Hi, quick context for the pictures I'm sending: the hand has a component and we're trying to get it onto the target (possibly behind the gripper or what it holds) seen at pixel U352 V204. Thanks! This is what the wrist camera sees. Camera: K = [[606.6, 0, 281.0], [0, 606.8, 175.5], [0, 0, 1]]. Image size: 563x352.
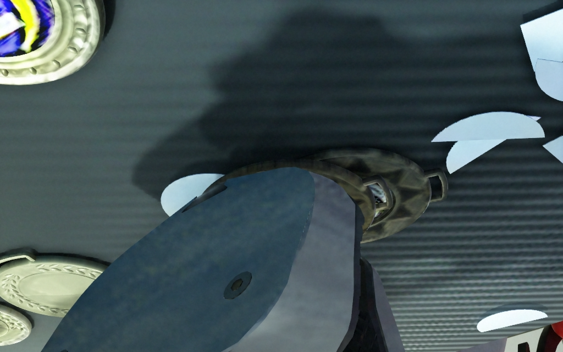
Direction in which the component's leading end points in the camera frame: [-0.06, -0.81, 0.59]
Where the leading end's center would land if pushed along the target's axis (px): [292, 197]
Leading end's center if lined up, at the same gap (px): [354, 216]

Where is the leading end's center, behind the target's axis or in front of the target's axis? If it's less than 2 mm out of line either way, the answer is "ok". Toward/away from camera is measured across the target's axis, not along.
In front

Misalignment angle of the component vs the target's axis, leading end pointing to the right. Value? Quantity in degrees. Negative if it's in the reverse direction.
-2

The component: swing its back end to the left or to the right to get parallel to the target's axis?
Left
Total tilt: 2°
